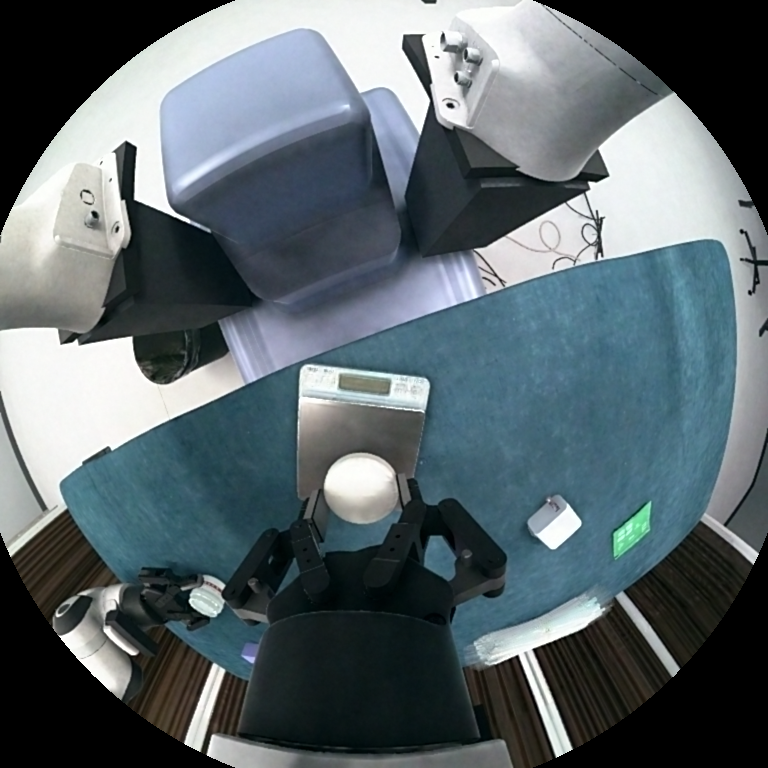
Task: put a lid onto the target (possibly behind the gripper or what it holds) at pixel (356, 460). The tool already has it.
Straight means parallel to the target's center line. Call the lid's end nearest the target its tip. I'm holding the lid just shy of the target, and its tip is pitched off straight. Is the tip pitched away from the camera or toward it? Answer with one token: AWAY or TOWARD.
AWAY
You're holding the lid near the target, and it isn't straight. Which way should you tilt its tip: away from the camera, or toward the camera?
toward
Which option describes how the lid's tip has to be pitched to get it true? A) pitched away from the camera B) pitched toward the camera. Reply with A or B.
B
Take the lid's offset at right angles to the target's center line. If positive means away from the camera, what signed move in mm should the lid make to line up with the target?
-6.6 mm
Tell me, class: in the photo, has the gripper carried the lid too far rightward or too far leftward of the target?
It has carried it too far rightward.
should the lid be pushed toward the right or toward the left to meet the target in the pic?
toward the left
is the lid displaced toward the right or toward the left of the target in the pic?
toward the right
